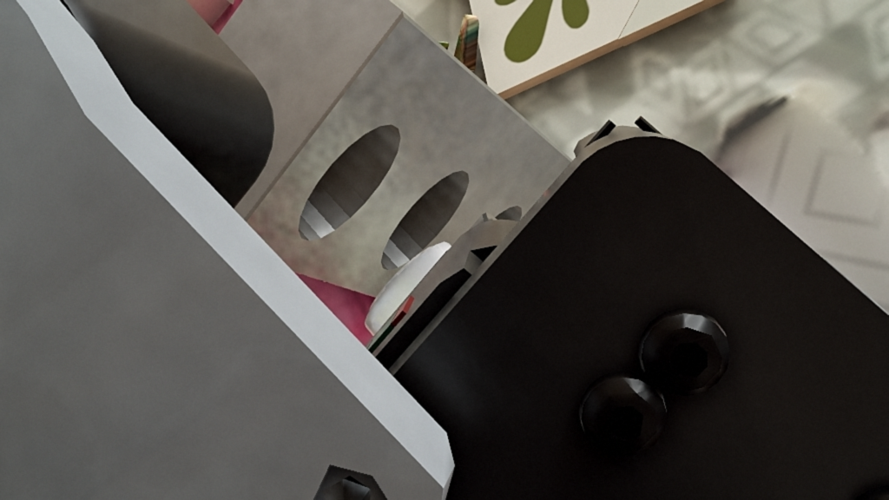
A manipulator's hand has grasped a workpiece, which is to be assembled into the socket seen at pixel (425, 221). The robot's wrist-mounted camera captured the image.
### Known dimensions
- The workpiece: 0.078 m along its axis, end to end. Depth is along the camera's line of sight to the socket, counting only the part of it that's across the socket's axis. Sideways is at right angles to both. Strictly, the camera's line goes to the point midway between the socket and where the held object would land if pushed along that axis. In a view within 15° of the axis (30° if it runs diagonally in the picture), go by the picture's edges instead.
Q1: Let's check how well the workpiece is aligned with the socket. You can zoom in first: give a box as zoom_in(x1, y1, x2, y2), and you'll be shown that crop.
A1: zoom_in(170, 80, 540, 450)
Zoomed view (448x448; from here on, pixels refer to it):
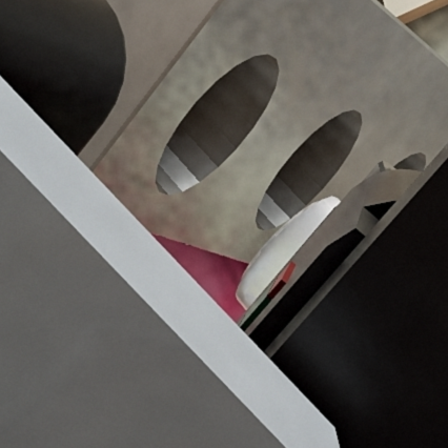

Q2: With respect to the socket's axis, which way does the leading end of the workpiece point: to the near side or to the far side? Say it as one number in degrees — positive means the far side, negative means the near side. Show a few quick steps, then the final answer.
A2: If it were straight, the workpiece would be seen about 58° from end-on
It's seen about 68° from end-on
Its rear end leans 68 - 58 = 10° to the far side, so its leading end points to the near side
Answer: -10

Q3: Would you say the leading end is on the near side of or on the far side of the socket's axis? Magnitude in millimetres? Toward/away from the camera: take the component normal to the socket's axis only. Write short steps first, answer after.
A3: Leading end at (281, 243), socket at (308, 171)
Gap along the axis ≈ 3.3 mm
Pushed straight in, it lands at (270, 231)
Its miss has a component of 17.4 px to the far side
Scale that way ≈ 3.15 px/mm
Offset = 17.4 / 3.15 = 5.5 mm
Answer: 5.5 mm to the far side

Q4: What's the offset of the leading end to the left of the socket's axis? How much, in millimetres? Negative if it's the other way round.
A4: 12.0
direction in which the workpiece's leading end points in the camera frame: [-0.63, -0.68, 0.37]
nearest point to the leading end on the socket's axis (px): (320, 182)
